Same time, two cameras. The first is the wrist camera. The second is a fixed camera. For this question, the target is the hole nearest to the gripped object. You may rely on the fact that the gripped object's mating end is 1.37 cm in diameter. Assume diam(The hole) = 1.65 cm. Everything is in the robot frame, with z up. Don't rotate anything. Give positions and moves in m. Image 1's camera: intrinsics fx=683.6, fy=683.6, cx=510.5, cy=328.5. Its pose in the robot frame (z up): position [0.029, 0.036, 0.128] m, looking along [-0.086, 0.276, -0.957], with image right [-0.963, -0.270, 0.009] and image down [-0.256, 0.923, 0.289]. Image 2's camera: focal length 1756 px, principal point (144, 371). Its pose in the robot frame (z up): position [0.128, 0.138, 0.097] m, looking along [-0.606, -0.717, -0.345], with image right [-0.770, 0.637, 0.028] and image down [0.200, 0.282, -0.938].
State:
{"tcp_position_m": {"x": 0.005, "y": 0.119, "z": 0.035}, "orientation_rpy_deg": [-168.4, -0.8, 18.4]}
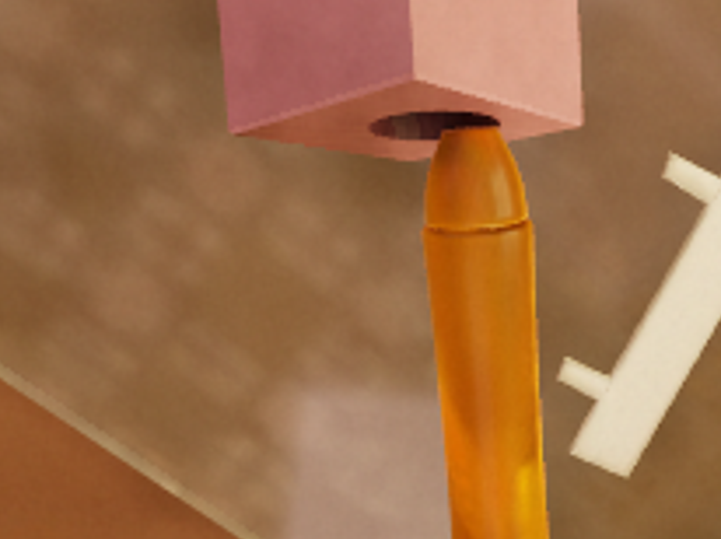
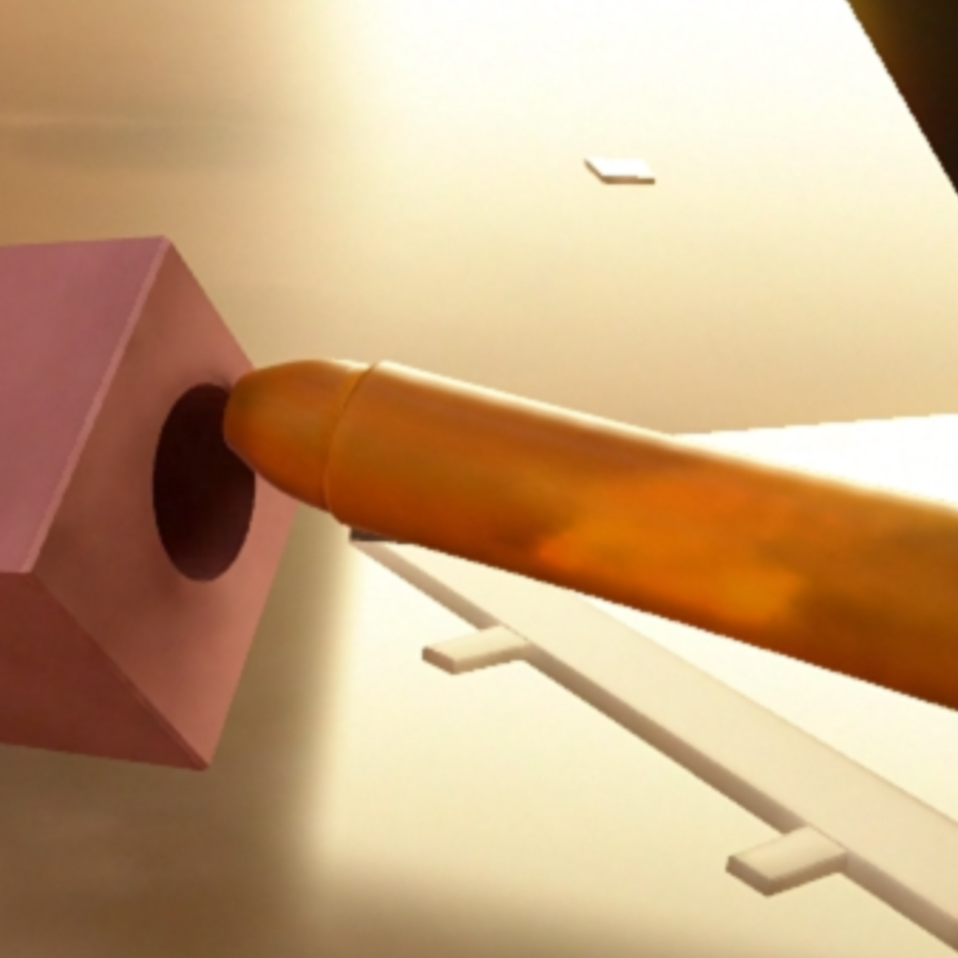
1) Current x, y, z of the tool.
{"x": 0.005, "y": 0.119, "z": 0.035}
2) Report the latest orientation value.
[-168.4, -0.8, 18.4]
